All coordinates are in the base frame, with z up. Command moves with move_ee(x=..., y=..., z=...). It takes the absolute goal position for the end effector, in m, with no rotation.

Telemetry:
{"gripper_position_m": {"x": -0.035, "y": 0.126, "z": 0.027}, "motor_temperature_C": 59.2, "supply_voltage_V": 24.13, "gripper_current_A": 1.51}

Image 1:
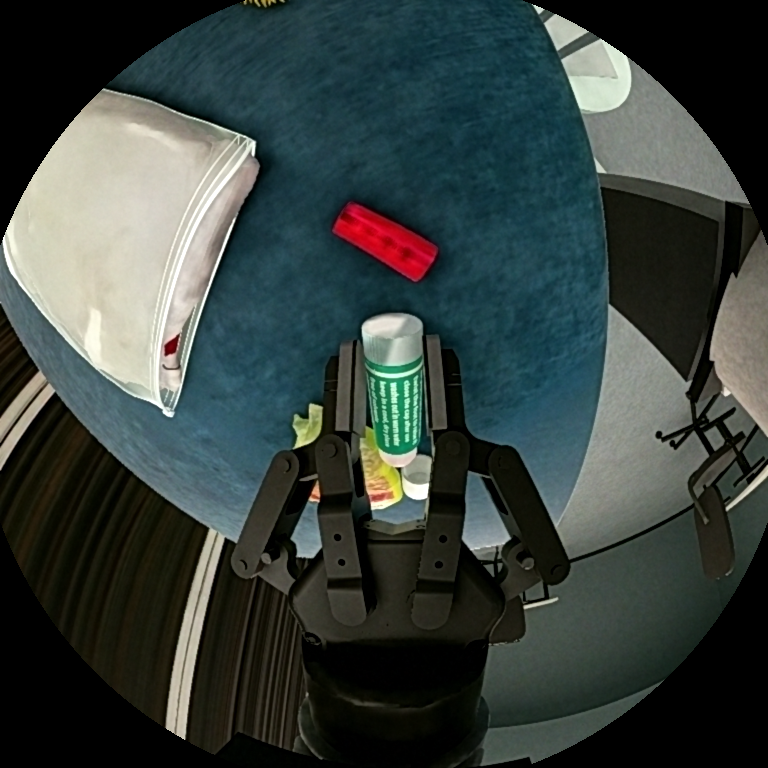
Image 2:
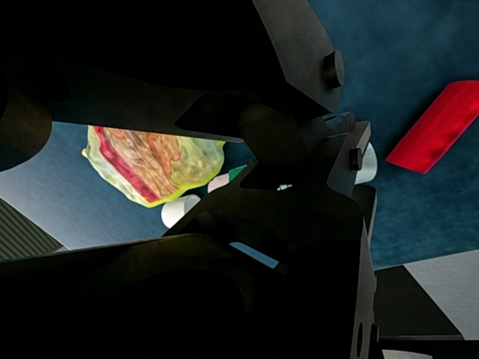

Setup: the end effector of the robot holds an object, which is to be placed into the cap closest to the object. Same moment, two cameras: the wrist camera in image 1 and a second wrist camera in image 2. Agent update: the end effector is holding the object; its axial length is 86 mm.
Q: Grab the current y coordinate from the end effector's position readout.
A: 0.126 m
